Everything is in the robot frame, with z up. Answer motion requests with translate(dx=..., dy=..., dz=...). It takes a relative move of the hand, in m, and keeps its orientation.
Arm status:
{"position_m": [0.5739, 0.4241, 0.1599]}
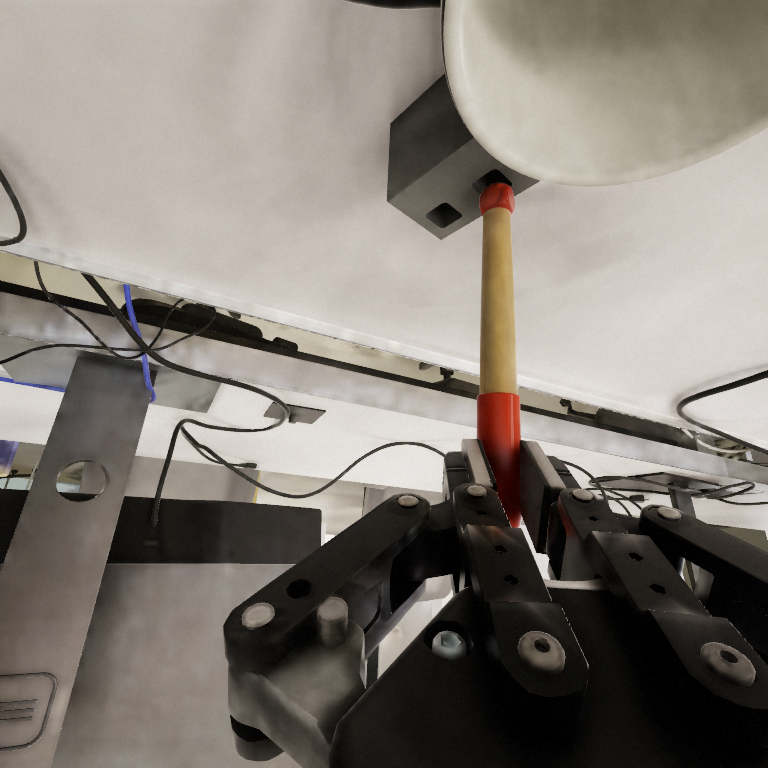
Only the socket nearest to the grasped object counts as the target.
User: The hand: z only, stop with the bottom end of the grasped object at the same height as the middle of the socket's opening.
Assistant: translate(dx=0.0000, dy=0.0000, dz=-0.0024)
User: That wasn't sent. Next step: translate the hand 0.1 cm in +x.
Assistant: translate(dx=0.0010, dy=0.0000, dz=0.0000)
